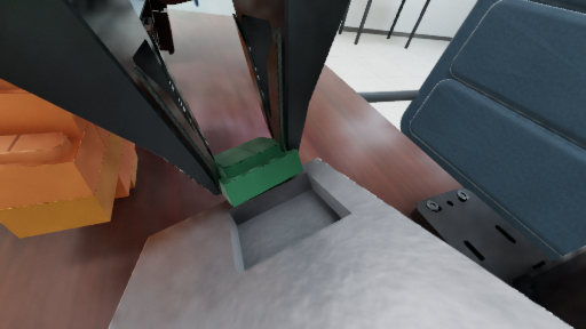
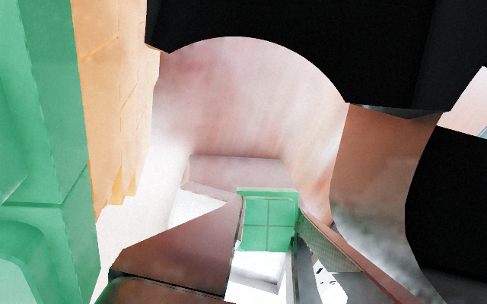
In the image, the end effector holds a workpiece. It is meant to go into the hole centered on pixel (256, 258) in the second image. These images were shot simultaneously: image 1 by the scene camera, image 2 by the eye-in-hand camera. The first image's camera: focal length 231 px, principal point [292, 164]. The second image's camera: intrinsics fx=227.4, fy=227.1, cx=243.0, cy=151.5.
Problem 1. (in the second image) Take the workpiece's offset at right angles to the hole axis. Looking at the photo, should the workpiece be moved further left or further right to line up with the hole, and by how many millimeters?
Further left, 5.6 mm
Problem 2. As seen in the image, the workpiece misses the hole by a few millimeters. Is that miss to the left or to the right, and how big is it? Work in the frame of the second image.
To the right, 5.6 mm
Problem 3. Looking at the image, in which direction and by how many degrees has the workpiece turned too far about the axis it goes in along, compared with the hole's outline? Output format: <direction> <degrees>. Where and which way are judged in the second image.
counterclockwise 13
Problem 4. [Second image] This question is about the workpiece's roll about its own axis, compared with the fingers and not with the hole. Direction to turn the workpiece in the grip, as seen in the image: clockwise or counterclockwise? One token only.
clockwise
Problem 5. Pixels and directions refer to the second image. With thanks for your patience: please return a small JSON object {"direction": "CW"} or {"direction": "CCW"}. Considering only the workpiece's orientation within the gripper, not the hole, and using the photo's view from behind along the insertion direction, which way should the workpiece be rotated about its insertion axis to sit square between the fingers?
{"direction": "CW"}
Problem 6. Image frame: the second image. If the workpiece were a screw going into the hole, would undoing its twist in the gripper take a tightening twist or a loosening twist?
It would take a tightening twist of 12 degrees.
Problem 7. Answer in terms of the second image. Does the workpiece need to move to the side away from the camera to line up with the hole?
Yes
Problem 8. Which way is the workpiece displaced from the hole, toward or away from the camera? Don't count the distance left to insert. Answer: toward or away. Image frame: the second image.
toward
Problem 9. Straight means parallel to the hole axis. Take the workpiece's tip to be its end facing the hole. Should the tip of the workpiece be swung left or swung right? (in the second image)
It should be swung right.
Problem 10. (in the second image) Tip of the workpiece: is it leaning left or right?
Left.
